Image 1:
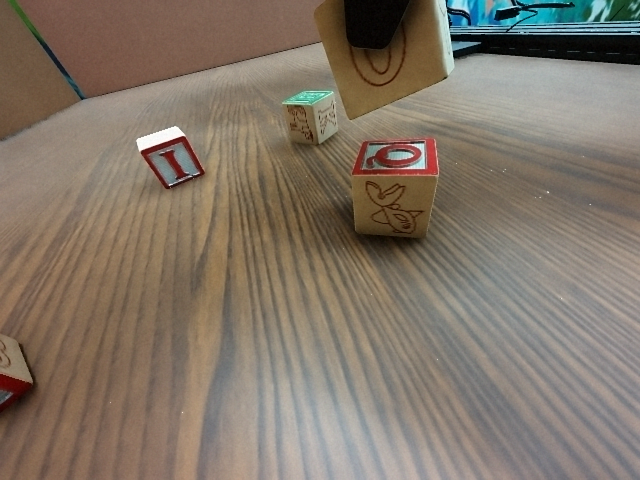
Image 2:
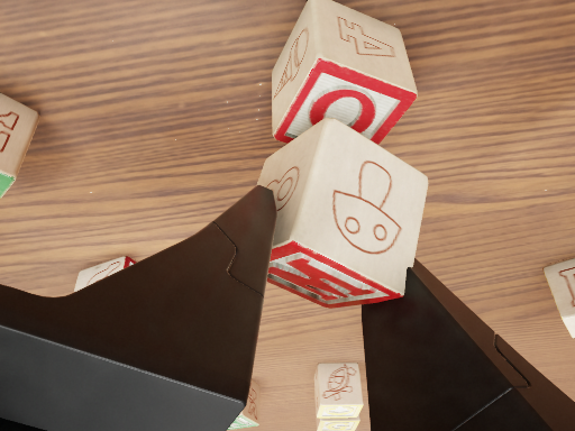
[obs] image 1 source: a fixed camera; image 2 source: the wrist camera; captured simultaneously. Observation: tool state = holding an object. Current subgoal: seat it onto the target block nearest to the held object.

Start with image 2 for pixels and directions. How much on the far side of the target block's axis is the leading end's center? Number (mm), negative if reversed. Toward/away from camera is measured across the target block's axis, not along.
-2.2
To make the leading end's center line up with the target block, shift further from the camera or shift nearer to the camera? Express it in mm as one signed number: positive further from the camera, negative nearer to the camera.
2.2
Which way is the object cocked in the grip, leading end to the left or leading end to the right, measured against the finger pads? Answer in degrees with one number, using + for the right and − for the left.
0
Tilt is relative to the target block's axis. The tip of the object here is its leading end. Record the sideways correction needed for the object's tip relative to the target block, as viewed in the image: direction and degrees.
Left, 19°
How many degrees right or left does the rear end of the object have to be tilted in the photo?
19° right.
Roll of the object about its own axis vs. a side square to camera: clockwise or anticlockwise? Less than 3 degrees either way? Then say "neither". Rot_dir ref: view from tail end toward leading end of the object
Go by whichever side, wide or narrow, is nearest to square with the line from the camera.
clockwise
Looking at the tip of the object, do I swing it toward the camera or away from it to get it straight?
Away
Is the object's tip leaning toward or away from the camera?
It's leaning toward the camera.
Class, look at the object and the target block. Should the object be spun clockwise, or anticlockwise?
anticlockwise
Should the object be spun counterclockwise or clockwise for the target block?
Counterclockwise
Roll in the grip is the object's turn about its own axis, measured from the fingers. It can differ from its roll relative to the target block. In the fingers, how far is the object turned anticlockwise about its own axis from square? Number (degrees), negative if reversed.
-10
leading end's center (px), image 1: (402, 95)
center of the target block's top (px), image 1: (395, 154)
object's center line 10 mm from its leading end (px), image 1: (394, 61)
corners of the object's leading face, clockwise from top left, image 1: (347, 122), (373, 105), (455, 68), (448, 78)
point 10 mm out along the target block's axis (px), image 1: (396, 128)
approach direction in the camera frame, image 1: [0.16, 0.71, 0.69]
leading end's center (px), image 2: (343, 167)
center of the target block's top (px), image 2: (342, 118)
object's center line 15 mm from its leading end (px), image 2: (329, 221)
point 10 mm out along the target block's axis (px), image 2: (346, 144)
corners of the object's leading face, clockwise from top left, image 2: (264, 158), (329, 112), (432, 177), (353, 208)
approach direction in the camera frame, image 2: [-0.02, -0.80, 0.61]
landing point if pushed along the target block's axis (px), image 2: (336, 112)
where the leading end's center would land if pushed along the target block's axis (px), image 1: (398, 151)
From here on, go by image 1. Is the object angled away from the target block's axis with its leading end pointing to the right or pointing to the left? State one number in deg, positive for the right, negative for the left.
18
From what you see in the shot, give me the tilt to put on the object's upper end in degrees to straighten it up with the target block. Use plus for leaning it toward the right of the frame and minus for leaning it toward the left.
18°
